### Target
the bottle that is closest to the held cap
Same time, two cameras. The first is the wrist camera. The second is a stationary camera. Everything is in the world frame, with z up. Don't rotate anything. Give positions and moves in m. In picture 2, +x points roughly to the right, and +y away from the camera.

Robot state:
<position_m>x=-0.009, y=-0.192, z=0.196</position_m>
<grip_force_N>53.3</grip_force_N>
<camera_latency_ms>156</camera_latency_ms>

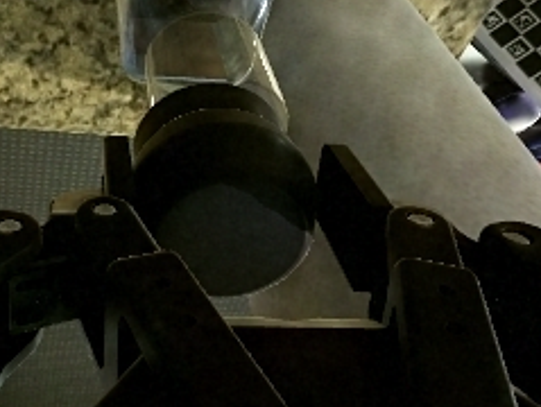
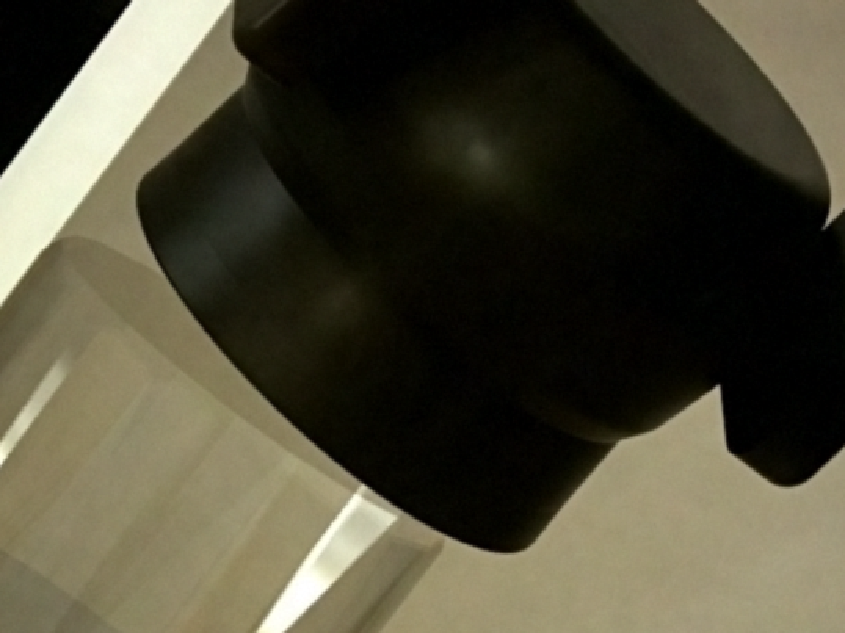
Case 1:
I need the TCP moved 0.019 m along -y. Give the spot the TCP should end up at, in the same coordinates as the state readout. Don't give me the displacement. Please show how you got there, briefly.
Now at x=-0.009, y=-0.192, z=0.196
Move by x=0.000, y=-0.019, z=0.000
x: -0.009 + 0.000 = -0.009
y: -0.192 - 0.019 = -0.211
z: 0.196 + 0.000 = 0.196
Answer: x=-0.009, y=-0.211, z=0.196
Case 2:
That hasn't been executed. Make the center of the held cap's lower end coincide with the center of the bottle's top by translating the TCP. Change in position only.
x=-0.005, y=-0.003, z=-0.005
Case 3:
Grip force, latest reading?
53.3 N
